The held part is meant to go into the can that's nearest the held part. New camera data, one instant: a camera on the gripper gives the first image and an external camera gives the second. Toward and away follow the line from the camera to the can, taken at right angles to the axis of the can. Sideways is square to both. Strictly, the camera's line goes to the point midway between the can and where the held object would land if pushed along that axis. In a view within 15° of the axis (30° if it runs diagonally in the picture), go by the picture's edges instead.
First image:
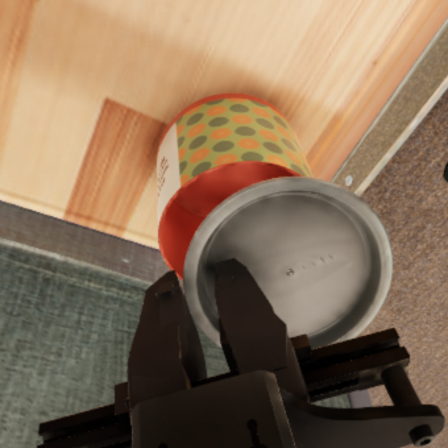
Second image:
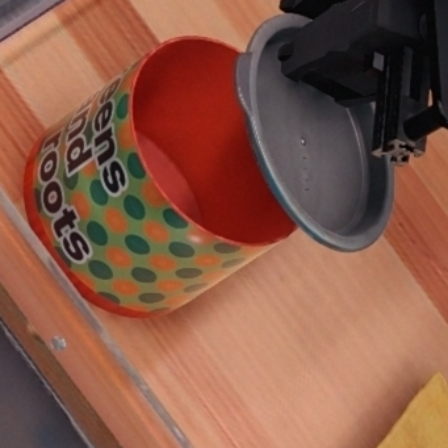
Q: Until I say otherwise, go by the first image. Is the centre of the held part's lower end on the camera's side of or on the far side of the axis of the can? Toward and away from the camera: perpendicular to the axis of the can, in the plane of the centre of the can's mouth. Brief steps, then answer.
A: The first image: leading end at (286, 271), can at (243, 236)
The second image: leading end at (303, 138), can at (224, 139)
Let g be the gap along the axis, d the offset away from the first image's camera, and s the offset to the right in the first image
s ≈ 11.5 mm
In the first image it looks 13.8 mm out along the axis: 0.64 g + 0.77 d - 0.04 s = 13.8
In the second image it looks 17.3 mm out along the axis: 0.72 g - 0.47 d - 0.51 s = 17.3
Solving: g = 28.7 mm, d = -5.3 mm
=> camera's side
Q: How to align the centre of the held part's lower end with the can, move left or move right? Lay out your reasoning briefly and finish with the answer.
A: Leading end at (286, 271), can at (243, 236)
Gap along the axis ≈ 28.8 mm
Pushed straight in, it lands at (271, 218)
Its miss has a component of 31.2 px right
Scale that way ≈ 2.7 px/mm
Offset = 31.2 / 2.7 = 11.6 mm
=> left
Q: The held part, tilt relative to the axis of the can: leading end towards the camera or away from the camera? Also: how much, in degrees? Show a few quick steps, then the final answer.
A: If it were straight, the held part would be seen about 45° from end-on
It's seen about 29° from end-on
Its back end leans 45 - 29 = 16° towards the camera, so its leading end points away from the camera
=> away, 16°
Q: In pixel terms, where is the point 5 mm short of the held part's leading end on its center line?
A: (288, 278)
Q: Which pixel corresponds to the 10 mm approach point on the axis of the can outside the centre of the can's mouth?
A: (247, 254)
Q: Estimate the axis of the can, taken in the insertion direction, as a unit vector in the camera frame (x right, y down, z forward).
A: [-0.13, -0.71, 0.69]
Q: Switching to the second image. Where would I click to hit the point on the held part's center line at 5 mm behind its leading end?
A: (318, 133)
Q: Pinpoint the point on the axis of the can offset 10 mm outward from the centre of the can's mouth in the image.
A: (246, 124)
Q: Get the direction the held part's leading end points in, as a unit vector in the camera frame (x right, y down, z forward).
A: [-0.78, 0.30, 0.54]
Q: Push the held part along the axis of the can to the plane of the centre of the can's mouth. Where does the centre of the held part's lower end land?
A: (238, 182)
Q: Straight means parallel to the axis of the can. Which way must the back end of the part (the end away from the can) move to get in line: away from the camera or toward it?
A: Toward it
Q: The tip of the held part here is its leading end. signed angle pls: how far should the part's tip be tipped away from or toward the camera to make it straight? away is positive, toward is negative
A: +11°
